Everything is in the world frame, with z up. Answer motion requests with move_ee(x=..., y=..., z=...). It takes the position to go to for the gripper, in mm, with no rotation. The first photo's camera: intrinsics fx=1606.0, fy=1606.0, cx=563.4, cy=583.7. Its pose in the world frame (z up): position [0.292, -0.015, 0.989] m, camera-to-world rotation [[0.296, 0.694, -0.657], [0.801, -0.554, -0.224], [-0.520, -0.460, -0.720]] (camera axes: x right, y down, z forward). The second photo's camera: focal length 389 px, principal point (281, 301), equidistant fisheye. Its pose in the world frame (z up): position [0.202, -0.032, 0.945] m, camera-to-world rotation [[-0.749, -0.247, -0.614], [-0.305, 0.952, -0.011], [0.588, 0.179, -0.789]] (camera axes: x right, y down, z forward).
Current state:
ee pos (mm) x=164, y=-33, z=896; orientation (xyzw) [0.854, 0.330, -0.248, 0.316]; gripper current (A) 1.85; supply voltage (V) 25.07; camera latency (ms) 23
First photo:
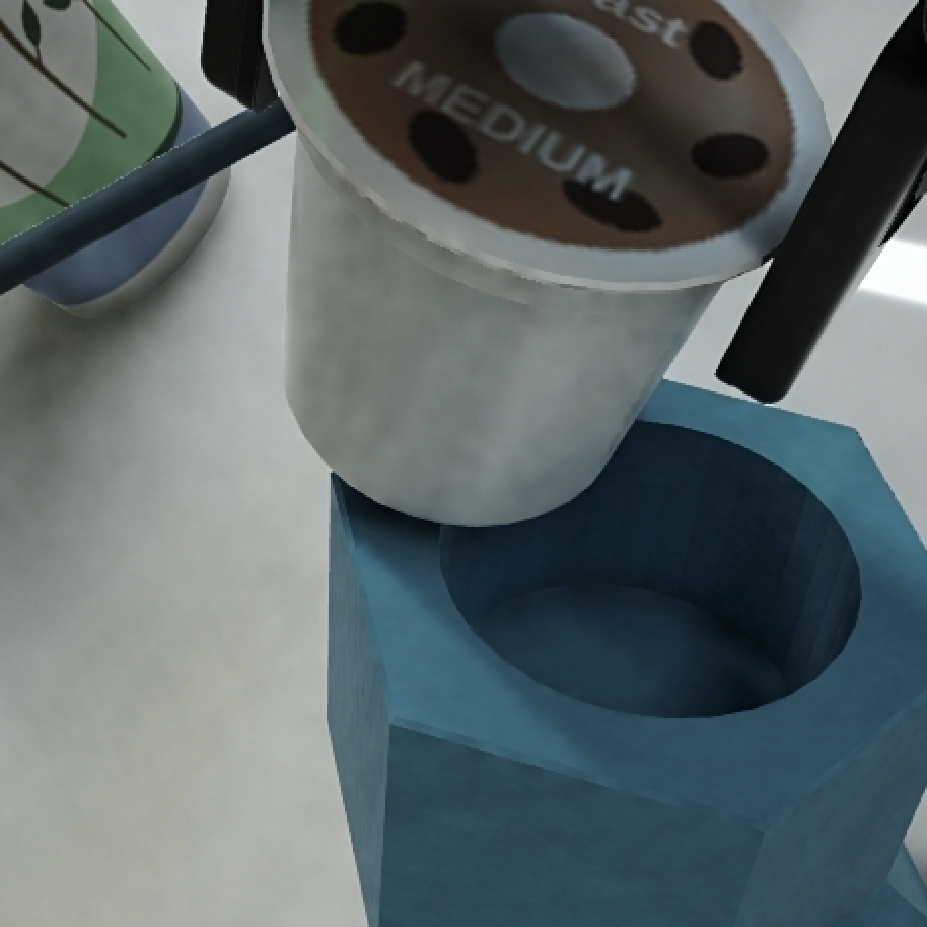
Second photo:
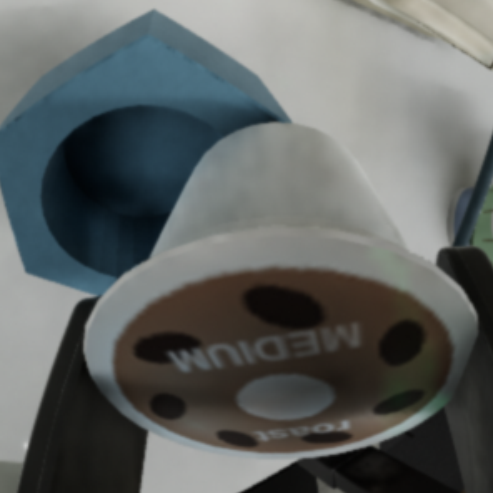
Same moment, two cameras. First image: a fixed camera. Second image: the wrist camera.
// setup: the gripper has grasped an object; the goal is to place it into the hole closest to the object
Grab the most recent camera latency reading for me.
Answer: 23 ms
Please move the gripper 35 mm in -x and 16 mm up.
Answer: move_ee(x=129, y=-33, z=912)
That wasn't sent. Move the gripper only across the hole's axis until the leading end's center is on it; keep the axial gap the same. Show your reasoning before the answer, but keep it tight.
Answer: Now at x=164, y=-33, z=896
Move by x=22, y=13, z=-10
x: 164 + 22 = 186
y: -33 + 13 = -20
z: 896 - 10 = 886
=> move_ee(x=186, y=-20, z=886)
